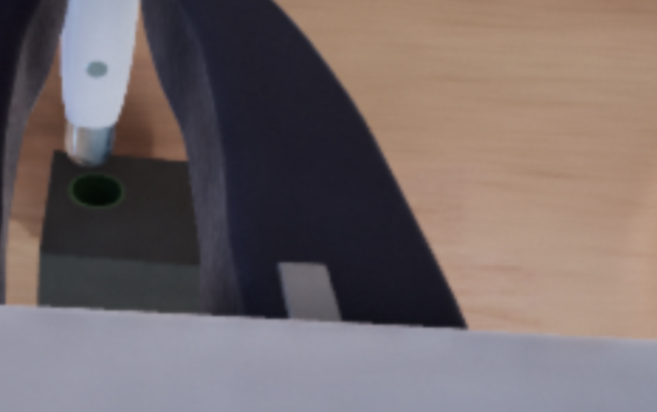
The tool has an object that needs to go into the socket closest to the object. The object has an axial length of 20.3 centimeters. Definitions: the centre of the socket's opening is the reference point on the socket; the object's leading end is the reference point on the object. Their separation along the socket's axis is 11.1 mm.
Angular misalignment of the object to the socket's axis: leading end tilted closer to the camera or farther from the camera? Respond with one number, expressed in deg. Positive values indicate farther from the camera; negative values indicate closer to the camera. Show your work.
Leading end at (88, 162)
50 mm back along its center line: (100, 11)
If it were straight, that would be at (100, 10)
The difference has a component of 1.4 px closer to the camera
At about 2.49 px/mm, that's 1.4 / 2.49 = 0.6 mm
Its back end leans asin(0.6 / 50) = 1° that way, so its leading end points farther from the camera
Answer: 1
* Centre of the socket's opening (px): (96, 190)
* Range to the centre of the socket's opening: 20.5 cm
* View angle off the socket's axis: 41 degrees
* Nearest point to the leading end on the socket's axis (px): (99, 163)
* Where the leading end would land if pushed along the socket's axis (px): (85, 189)
